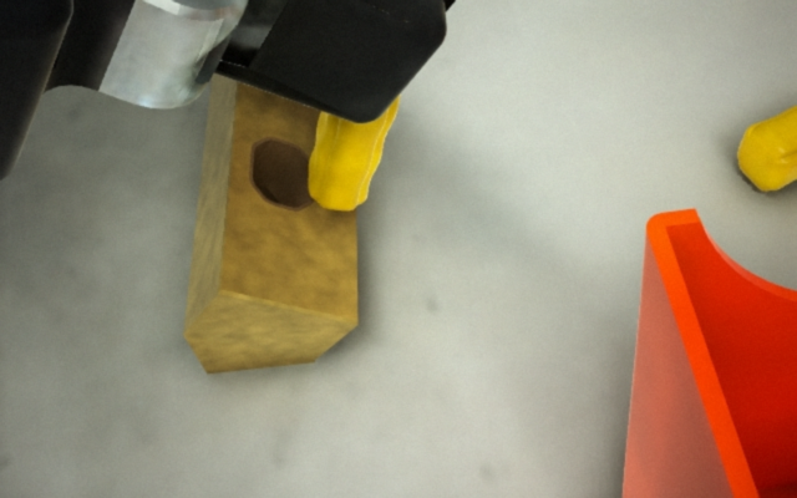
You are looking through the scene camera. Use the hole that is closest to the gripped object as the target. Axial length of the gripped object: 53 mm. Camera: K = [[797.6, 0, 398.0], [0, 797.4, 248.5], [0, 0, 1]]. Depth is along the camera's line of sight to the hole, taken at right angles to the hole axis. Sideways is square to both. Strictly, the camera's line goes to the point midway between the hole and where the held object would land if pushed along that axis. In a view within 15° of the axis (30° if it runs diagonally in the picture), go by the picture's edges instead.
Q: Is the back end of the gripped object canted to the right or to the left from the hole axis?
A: left

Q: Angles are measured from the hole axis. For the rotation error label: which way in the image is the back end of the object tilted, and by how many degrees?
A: Left, 15.9°

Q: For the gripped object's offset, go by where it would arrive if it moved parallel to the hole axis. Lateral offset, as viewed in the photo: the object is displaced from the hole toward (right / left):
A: Right

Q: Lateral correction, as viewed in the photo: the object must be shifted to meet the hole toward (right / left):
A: Left

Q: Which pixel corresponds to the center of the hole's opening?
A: (283, 173)

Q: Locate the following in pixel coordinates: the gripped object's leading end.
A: (335, 187)

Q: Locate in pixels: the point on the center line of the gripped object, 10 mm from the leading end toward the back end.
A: (345, 152)

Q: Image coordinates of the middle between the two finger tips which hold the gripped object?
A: (401, 24)

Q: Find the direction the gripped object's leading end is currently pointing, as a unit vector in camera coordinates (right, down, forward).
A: [-0.23, 0.53, 0.82]

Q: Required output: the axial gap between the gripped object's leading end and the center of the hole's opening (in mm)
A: 3

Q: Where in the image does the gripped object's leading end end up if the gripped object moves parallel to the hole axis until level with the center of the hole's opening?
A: (327, 195)

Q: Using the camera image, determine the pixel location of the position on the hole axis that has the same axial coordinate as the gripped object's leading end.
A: (290, 164)

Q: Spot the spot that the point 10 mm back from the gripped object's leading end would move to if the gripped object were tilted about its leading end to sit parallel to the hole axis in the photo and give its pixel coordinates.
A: (361, 157)
